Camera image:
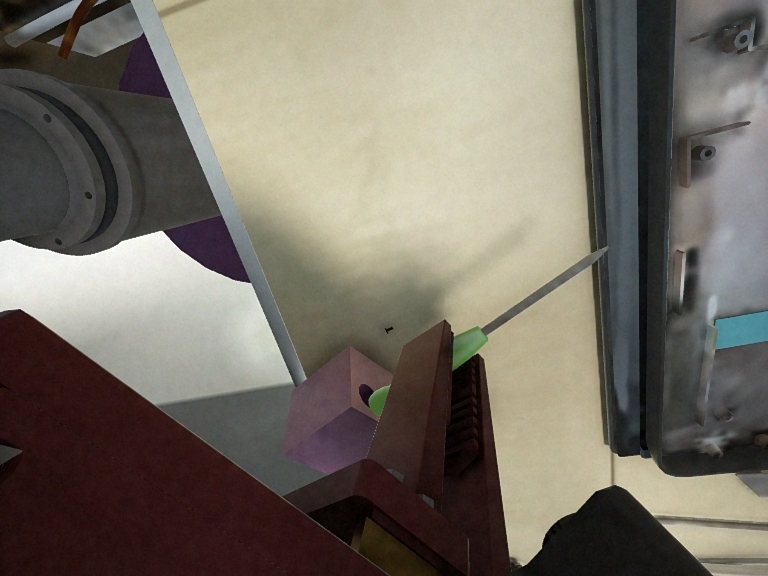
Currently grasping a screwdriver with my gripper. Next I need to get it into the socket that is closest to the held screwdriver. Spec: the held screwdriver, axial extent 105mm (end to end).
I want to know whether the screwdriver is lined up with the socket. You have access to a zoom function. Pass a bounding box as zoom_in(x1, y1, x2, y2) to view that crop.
zoom_in(310, 330, 440, 460)
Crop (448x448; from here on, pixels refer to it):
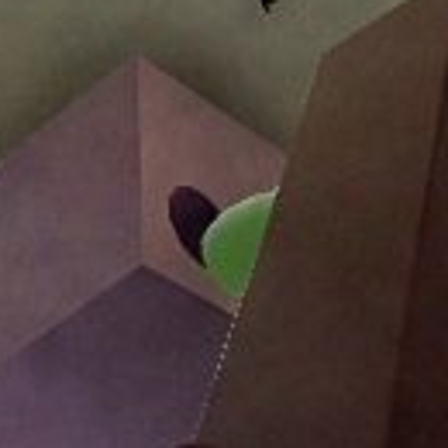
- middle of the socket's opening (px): (201, 228)
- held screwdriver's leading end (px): (224, 264)
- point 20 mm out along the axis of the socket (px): (313, 149)
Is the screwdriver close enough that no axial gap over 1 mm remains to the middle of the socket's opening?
no
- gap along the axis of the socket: 6 mm
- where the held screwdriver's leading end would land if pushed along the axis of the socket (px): (190, 287)
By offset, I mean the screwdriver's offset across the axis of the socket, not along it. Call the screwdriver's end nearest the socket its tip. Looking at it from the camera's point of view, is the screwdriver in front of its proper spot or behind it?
front
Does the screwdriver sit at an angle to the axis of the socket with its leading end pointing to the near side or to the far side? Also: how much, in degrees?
0°
